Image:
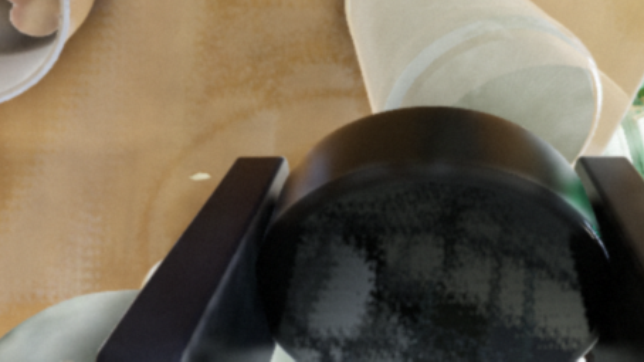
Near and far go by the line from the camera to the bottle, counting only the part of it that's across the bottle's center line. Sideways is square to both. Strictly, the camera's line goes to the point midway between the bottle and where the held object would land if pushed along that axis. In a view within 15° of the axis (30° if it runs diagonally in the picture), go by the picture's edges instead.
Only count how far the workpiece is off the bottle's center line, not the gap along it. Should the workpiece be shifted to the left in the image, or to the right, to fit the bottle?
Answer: It should be shifted to the right.
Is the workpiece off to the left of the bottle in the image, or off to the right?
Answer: It's off to the left.
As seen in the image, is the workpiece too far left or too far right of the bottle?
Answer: Too far left
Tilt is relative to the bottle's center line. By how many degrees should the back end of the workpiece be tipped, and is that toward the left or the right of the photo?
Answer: 13°, toward the right.
